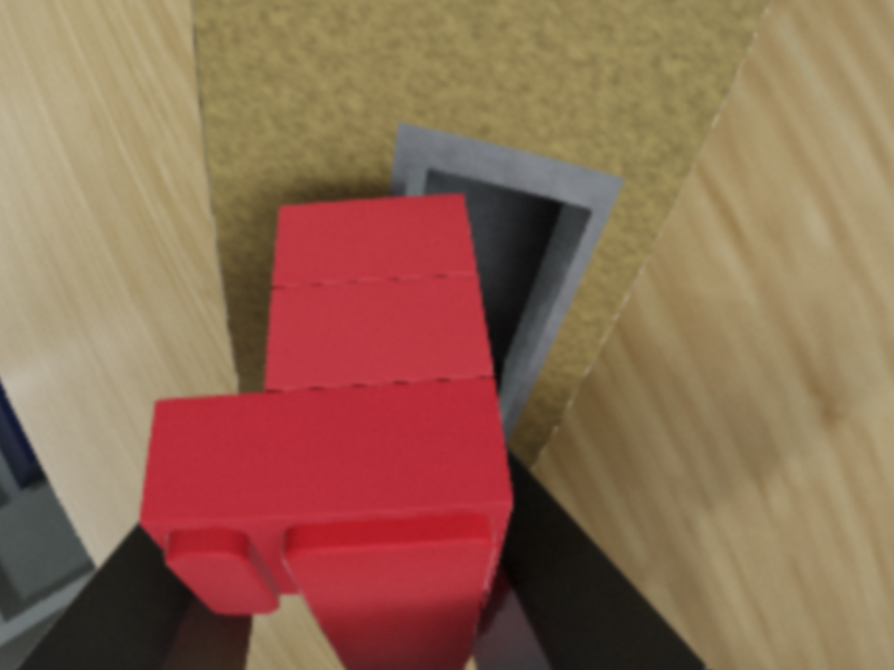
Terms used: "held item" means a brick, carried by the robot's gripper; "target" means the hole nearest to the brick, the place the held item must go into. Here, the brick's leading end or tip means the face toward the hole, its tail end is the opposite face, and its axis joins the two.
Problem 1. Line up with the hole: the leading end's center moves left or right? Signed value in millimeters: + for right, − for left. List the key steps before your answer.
Leading end at (385, 362), hole at (458, 343)
Gap along the axis ≈ 7.4 mm
Pushed straight in, it lands at (399, 313)
Its miss has a component of 65.0 px left
Scale that way ≈ 8.38 px/mm
Offset = 65.0 / 8.38 = 7.8 mm
=> +7.8
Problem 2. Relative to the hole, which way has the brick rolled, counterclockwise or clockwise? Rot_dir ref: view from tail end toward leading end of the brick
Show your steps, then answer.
Across its leading end, its midline runs from (314, 367) to (455, 357)
Matched to the hole, that would run from (314, 361) to (454, 363)
So it's rolled about 8° counterclockwise
=> Counterclockwise
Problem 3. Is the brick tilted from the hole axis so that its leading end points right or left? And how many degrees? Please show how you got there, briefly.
Leading end at (385, 362)
30 mm back along its center line: (400, 628)
If it were straight, that would be at (312, 619)
The difference has a component of 88.4 px right
At about 10.95 px/mm, that's 88.4 / 10.95 = 8.1 mm
Its tail end leans asin(8.1 / 30) = 16° that way, so its leading end points left
=> Left, 16°
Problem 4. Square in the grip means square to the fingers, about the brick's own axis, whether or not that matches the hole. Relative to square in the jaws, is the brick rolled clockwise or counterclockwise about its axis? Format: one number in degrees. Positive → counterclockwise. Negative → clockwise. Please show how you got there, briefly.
Across its leading end, its midline runs from (314, 367) to (455, 357)
Square in the fingers, that would run from (314, 364) to (455, 360)
So it's rolled about 4° counterclockwise
=> +4
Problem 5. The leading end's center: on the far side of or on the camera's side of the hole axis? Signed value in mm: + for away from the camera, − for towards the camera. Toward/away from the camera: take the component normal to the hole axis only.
-2.8
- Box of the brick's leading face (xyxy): [279, 193, 463, 466]
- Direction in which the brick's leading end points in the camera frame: [-0.07, -0.83, 0.55]
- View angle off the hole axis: 51°
